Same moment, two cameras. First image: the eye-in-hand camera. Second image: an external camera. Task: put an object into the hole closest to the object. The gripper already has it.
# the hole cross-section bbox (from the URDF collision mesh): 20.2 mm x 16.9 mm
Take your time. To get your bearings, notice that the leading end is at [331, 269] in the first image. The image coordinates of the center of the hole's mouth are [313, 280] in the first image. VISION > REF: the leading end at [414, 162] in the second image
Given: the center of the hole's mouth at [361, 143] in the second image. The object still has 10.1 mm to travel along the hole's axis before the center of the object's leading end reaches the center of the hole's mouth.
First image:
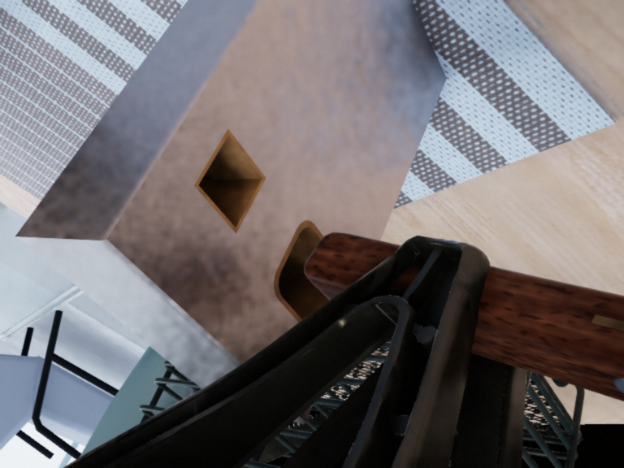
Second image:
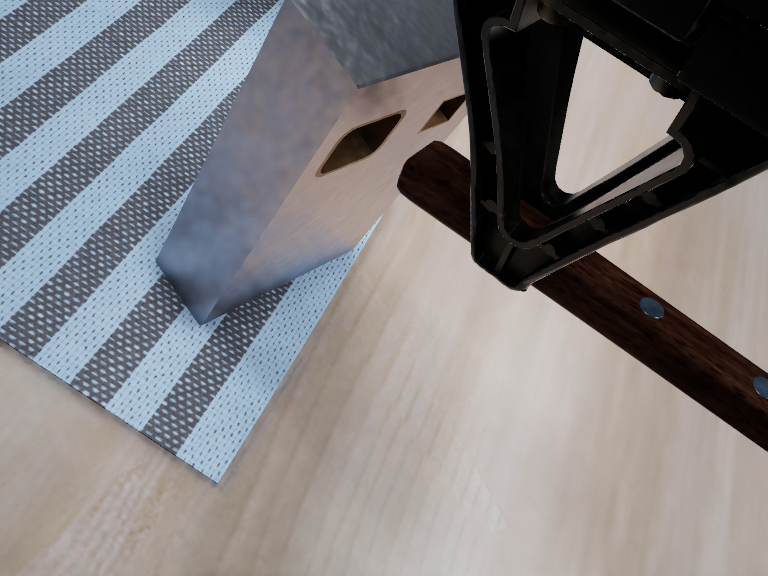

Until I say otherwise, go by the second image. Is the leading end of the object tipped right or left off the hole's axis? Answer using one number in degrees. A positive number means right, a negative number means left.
-16.5

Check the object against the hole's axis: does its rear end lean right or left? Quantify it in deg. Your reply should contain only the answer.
16.5° right

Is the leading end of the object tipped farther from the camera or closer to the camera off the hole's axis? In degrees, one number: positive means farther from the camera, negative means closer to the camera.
3.9

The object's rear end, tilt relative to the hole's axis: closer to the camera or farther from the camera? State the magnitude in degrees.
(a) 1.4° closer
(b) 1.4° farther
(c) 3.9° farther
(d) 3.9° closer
d

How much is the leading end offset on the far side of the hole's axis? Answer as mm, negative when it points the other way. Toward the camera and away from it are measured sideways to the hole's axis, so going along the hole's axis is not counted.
4

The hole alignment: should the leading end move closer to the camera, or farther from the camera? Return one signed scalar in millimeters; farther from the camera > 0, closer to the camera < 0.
-4

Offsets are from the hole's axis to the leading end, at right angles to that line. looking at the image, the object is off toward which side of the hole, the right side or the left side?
the right side

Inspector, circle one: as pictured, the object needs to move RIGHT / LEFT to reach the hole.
Left
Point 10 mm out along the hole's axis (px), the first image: [352, 283]
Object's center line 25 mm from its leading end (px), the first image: [426, 296]
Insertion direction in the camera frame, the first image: [-0.80, -0.02, 0.59]
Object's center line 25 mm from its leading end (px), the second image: [500, 222]
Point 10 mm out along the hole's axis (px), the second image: [386, 177]
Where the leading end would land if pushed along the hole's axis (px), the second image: [388, 129]
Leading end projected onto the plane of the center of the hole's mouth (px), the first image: [290, 266]

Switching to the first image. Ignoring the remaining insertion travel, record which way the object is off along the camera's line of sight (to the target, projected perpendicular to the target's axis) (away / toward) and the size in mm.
Toward, 8 mm
